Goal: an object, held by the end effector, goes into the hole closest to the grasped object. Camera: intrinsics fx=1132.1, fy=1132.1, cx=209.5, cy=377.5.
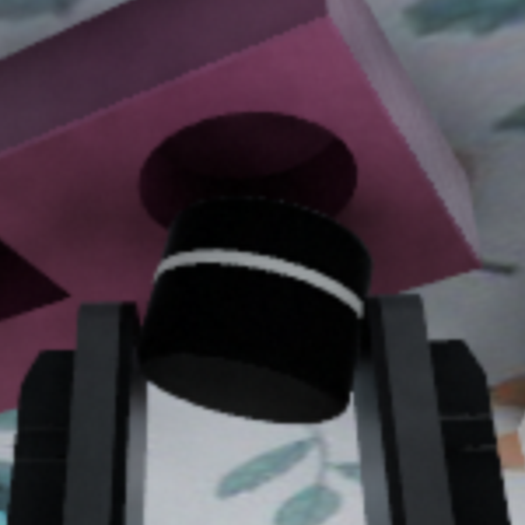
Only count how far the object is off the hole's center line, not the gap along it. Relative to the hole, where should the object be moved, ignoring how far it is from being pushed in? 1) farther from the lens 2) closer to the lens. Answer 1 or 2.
2

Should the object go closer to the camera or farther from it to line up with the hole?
Closer

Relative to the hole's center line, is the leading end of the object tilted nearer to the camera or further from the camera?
Nearer

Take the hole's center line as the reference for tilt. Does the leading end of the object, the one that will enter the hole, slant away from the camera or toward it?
toward

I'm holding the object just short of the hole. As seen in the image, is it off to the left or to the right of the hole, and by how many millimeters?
To the right, 2.9 mm

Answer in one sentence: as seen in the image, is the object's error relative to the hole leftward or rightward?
Its error is rightward.

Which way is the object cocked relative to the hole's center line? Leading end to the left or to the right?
Right

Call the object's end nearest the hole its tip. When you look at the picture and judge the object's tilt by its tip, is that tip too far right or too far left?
The tip is too far right.
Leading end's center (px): [273, 240]
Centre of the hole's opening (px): [247, 186]
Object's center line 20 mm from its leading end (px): [240, 383]
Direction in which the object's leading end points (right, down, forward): [0.22, -0.93, 0.28]
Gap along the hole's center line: 7.4 mm
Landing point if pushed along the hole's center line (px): [270, 194]
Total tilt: 19°
